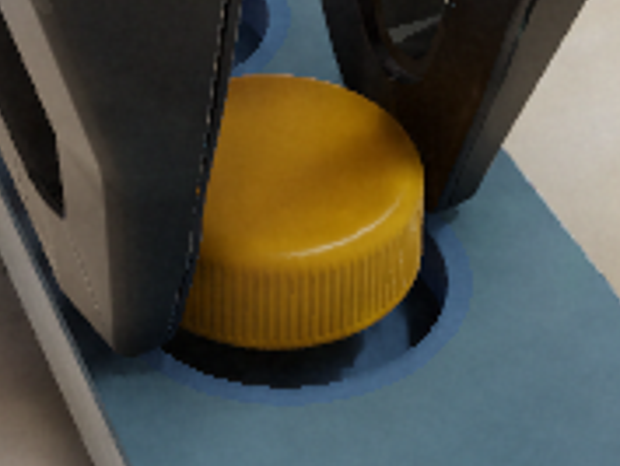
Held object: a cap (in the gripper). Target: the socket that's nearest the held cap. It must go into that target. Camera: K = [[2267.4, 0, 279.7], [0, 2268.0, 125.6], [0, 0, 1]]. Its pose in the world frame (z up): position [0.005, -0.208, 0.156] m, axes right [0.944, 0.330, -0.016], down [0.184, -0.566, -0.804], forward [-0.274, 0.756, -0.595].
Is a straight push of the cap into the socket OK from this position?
No. Swing the cap's upper end 3 degrees left and 3 degrees to the far side, pivoting on its leading end. Move the cap 1.6 mm right and 3.8 mm to the near side. Then slide it straight in.

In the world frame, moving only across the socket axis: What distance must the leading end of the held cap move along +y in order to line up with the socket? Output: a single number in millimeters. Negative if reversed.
-3.0

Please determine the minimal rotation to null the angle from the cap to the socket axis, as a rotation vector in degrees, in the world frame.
[-2, -3, 0]

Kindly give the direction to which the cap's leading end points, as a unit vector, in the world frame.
[-0.06, 0.03, -1.00]

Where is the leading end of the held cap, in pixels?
(271, 244)

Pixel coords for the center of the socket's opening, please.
(288, 277)

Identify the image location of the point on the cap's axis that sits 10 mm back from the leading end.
(274, 167)

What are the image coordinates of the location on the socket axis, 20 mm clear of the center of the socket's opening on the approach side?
(285, 114)

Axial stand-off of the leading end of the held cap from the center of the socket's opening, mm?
1.2 mm

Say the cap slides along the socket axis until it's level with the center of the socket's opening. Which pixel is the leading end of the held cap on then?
(271, 253)

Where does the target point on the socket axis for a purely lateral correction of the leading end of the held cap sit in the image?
(287, 268)

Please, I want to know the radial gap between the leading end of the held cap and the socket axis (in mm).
4.1
